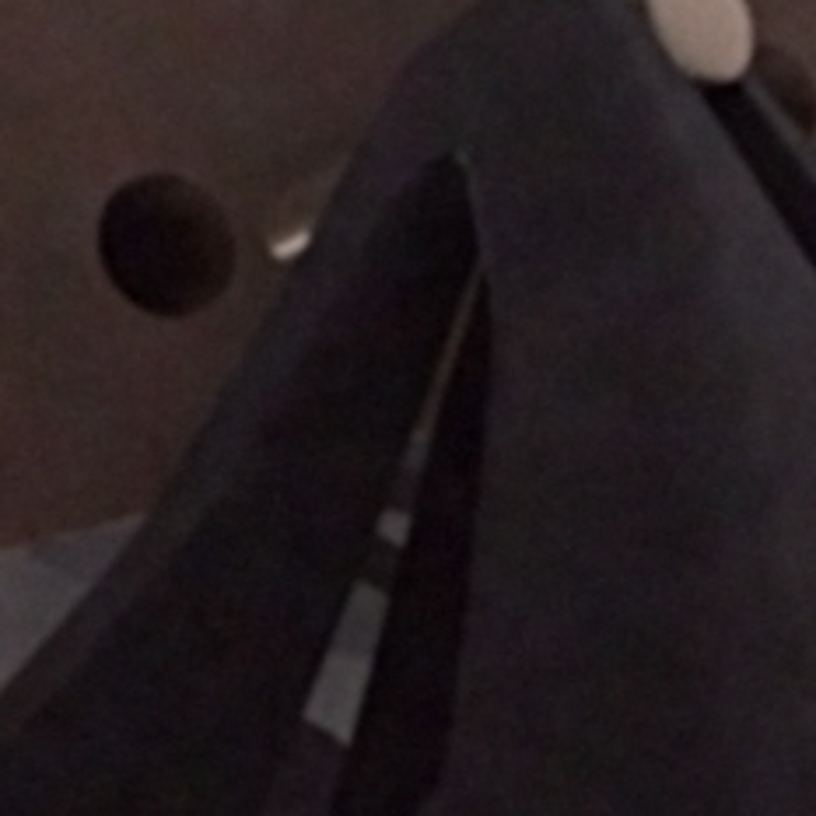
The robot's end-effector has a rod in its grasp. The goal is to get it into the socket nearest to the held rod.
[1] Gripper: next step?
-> Swing the rod's back end 6° nearer to the camera, pivoting on its leading end. Shift the rod 3.1 mm toward the top of the picture and 2.9 mm nearer to the camera. Then guide it straight in.
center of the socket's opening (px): (167, 245)
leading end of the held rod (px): (290, 229)
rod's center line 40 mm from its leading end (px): (699, 13)
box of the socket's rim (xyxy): [97, 172, 235, 318]
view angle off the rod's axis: 37°
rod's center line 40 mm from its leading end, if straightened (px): (652, 38)
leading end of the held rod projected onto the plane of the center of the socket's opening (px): (217, 265)
